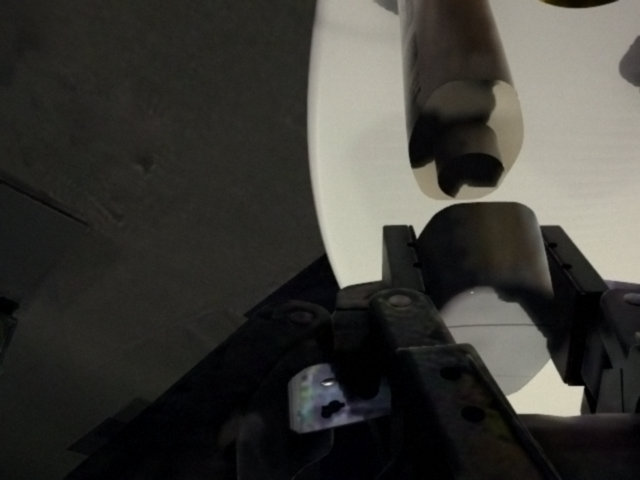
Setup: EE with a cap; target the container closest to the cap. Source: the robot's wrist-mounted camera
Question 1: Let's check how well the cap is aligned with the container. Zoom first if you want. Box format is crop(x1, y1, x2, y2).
crop(260, 110, 630, 480)
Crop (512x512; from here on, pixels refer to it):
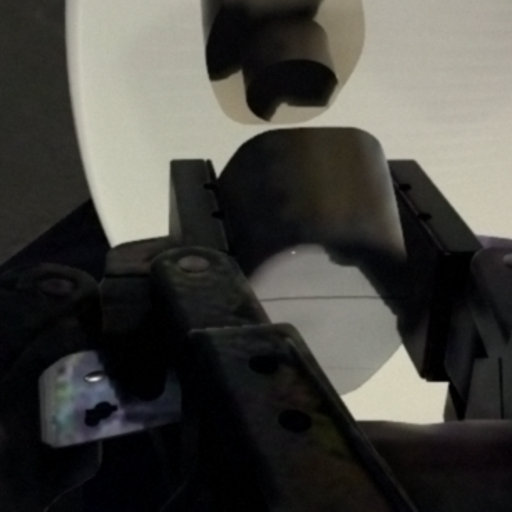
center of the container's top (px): (293, 92)
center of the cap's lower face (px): (295, 217)
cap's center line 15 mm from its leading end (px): (308, 291)
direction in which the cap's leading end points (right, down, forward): [0.01, -0.76, 0.65]
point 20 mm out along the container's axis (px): (306, 170)
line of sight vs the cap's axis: 53 degrees
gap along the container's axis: 33.2 mm
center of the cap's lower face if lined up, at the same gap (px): (316, 228)
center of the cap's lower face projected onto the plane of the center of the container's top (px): (273, 81)
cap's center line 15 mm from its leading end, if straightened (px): (307, 291)
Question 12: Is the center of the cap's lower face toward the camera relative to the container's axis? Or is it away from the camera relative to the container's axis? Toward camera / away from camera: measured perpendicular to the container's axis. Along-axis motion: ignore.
toward
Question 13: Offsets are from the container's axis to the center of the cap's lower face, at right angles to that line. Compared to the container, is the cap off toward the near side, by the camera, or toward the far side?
Toward the near side, 4.1 mm.
